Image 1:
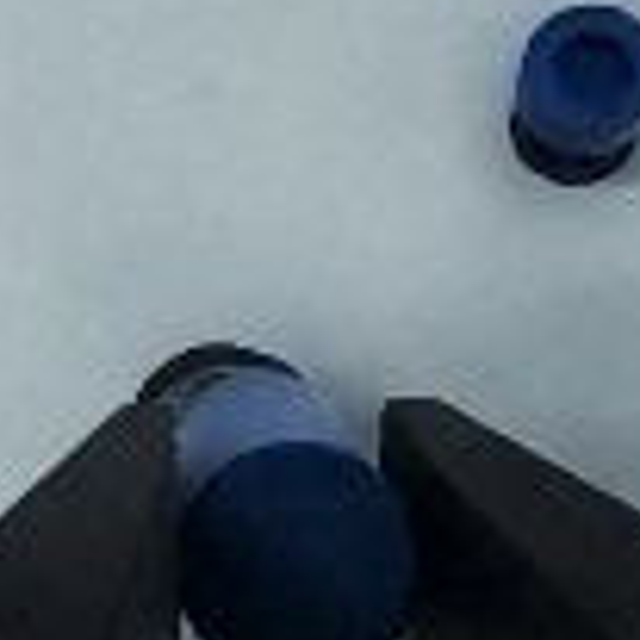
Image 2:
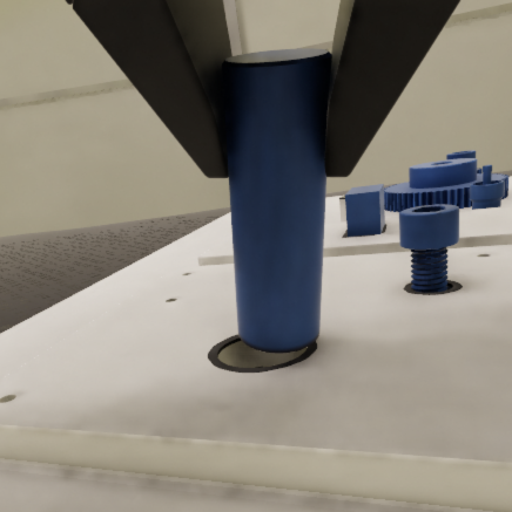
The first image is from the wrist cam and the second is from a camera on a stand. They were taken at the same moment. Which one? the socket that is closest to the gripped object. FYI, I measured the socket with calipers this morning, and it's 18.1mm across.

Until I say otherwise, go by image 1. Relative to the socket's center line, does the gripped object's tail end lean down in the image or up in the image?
Down
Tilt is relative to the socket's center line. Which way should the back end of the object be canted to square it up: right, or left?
It should be canted left.
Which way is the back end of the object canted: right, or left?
It's canted right.
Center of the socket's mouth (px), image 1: (225, 453)
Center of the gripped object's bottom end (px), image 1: (259, 448)
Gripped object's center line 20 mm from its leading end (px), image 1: (271, 485)
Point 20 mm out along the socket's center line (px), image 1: (203, 441)
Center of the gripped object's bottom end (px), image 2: (278, 331)
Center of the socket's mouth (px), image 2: (261, 348)
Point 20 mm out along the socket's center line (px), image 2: (249, 251)
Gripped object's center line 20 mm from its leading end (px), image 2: (277, 237)
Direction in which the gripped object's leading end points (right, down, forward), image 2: [0.09, 0.83, 0.55]
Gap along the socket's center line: 3.3 mm
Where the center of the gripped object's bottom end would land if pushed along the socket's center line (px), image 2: (280, 347)
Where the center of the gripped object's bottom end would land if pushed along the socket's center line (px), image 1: (261, 450)
